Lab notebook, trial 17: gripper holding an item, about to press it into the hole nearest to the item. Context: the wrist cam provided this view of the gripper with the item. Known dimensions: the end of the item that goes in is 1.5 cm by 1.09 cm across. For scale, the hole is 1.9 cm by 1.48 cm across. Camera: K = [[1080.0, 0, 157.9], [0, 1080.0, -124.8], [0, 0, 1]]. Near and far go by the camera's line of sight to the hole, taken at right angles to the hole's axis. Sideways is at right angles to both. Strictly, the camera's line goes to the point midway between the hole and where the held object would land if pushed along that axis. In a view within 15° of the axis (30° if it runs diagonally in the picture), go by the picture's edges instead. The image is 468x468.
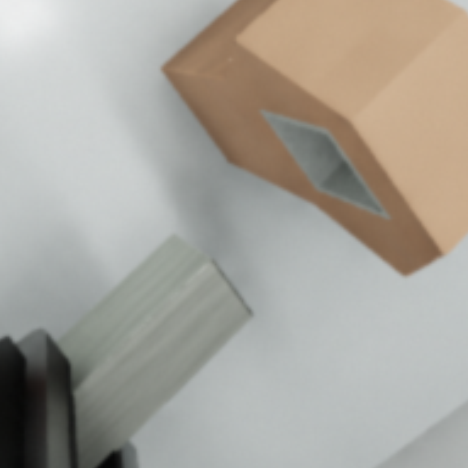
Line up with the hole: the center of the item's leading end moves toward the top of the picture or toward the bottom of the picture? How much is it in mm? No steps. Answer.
0.4 mm up
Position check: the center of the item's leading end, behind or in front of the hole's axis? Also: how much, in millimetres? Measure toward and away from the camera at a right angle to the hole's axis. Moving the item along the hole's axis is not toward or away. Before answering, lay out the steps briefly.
Leading end at (212, 271), hole at (321, 161)
Gap along the axis ≈ 22.6 mm
Pushed straight in, it lands at (317, 169)
Its miss has a component of 8.2 px away from the viewer
Scale that way ≈ 1.75 px/mm
Offset = 8.2 / 1.75 = 4.7 mm
Answer: 4.7 mm behind
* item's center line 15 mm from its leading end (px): (137, 344)
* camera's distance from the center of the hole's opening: 17.2 cm
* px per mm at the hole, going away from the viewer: 1.8
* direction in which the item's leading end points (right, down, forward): [0.75, -0.58, 0.32]
